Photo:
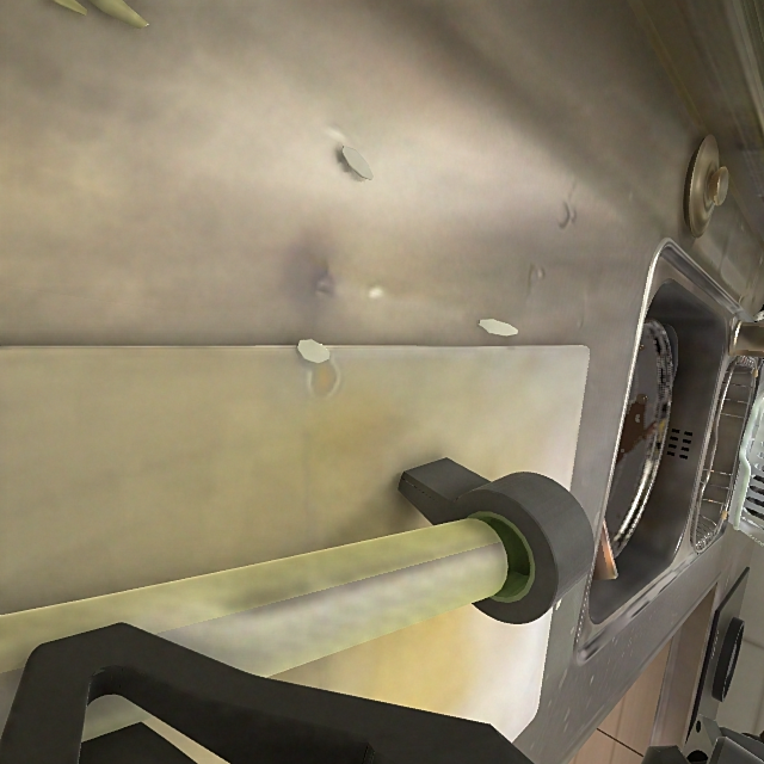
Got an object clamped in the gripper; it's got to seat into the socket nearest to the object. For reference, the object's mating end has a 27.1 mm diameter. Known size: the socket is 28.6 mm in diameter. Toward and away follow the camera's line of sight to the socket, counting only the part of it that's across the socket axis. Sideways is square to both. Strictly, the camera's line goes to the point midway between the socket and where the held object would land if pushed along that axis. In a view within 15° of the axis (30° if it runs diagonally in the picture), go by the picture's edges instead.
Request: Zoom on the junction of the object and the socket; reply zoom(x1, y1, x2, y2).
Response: zoom(250, 420, 570, 740)
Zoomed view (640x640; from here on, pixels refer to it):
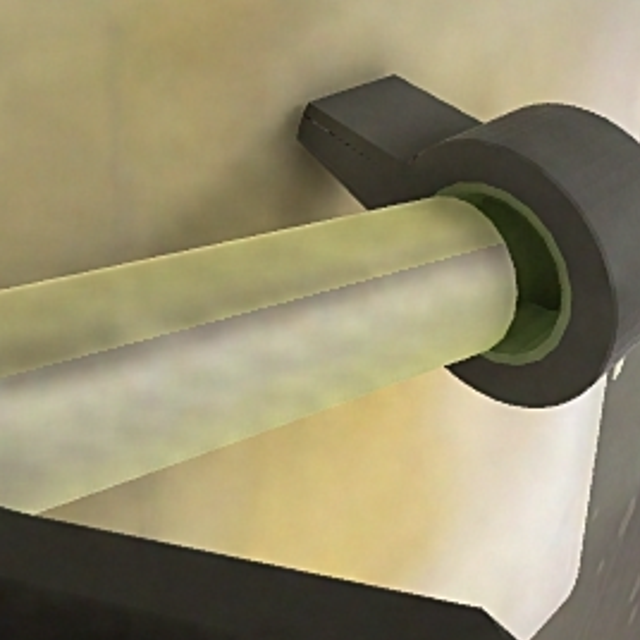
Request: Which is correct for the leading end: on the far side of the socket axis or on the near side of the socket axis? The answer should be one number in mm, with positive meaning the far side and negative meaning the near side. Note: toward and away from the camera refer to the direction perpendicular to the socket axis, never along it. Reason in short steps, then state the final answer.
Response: Leading end at (455, 273), socket at (487, 272)
Gap along the axis ≈ 2.6 mm
Pushed straight in, it lands at (463, 268)
Its miss has a component of 18.7 px to the far side
Scale that way ≈ 4.26 px/mm
Offset = 18.7 / 4.26 = 4.4 mm
Final answer: 4.4
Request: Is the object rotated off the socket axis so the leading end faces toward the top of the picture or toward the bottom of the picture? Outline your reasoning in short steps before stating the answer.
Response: Leading end at (455, 273)
50 mm back along its center line: (240, 326)
If it were straight, that would be at (256, 392)
The difference has a component of 64.4 px toward the top of the picture
At about 7.4 px/mm, that's 64.4 / 7.4 = 8.7 mm
Its tail end leans asin(8.7 / 50) = 10° that way, so its leading end points toward the bottom of the picture
Final answer: down
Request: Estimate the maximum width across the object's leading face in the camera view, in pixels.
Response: 160 px
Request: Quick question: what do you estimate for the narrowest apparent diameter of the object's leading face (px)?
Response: 115 px
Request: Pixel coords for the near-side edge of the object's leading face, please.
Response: (507, 241)
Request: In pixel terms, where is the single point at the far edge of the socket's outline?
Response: (436, 303)
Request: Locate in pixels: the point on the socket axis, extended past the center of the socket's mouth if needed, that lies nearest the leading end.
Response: (479, 277)
